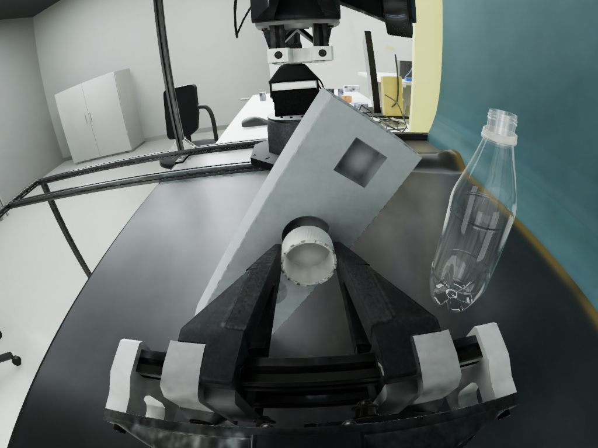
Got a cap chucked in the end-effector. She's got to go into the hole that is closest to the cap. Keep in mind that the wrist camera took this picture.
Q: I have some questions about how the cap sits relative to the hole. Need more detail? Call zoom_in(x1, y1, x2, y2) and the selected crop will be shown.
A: zoom_in(270, 180, 370, 280)
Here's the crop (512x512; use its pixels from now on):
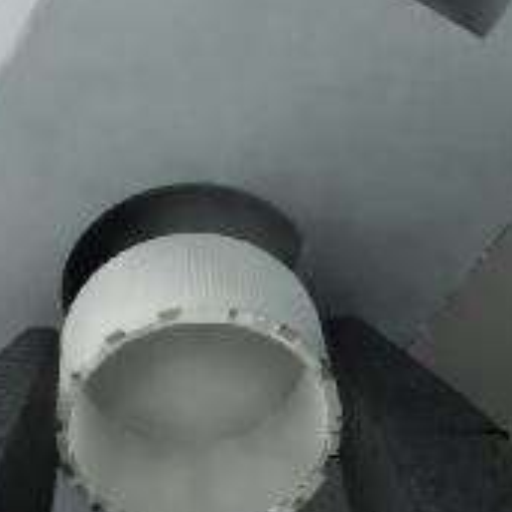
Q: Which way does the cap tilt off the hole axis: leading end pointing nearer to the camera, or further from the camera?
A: Further
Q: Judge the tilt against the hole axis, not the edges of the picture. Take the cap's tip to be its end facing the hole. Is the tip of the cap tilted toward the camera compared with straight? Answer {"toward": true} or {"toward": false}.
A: {"toward": false}
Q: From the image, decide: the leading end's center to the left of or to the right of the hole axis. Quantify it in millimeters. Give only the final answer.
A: 0.5 mm left
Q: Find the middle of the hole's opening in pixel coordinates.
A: (189, 292)
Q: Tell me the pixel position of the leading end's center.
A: (191, 341)
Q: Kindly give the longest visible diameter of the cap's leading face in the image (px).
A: 255
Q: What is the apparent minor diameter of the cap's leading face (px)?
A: 215
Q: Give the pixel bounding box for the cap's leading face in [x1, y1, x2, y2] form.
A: [63, 228, 318, 443]
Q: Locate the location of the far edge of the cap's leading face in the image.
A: (203, 443)
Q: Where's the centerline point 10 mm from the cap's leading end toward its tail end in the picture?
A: (195, 390)
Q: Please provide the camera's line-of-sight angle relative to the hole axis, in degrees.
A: 37
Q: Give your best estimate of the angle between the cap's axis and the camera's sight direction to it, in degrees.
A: 33
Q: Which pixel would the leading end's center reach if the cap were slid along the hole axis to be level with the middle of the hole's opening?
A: (185, 293)
